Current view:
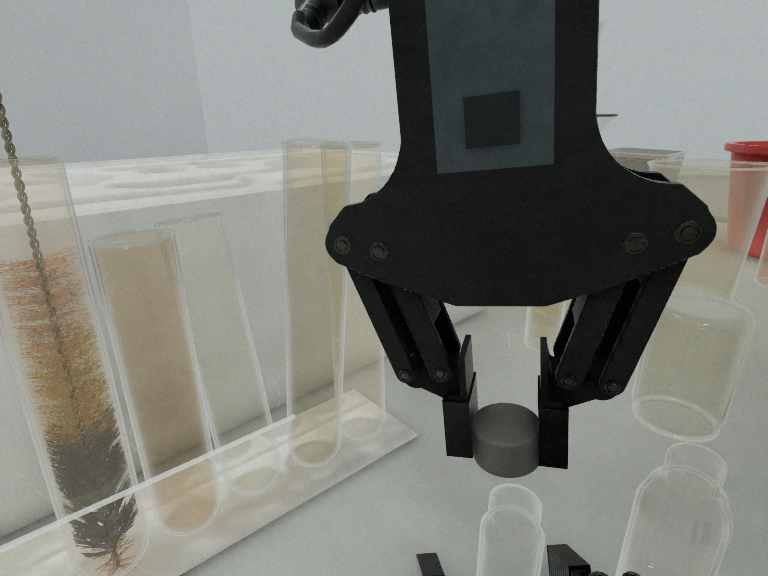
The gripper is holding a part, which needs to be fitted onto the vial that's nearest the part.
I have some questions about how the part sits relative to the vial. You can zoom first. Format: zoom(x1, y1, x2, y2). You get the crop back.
zoom(460, 420, 610, 570)
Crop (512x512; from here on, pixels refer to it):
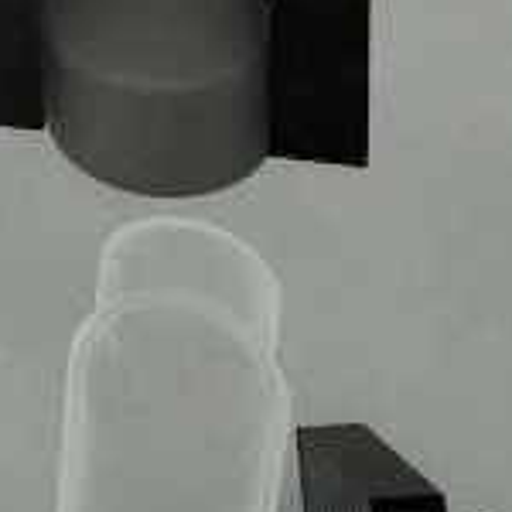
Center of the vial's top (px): (189, 269)
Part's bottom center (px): (159, 118)
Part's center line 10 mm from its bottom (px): (157, 27)
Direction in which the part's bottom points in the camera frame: [0.12, 0.92, 0.36]
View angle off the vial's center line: 47 degrees
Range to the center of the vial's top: 16.6 cm
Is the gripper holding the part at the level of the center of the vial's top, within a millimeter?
No
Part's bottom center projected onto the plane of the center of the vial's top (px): (146, 254)
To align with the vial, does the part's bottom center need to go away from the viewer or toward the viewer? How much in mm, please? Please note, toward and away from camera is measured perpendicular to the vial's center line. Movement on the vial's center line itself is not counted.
Toward, 0.6 mm
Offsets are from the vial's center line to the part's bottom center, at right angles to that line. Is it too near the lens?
No
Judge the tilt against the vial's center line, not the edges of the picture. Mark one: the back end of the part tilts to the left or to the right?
left
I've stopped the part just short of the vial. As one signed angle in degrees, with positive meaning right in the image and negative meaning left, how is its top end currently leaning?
-5°
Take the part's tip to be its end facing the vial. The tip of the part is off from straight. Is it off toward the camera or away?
away
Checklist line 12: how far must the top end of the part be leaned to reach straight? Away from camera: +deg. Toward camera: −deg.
3°
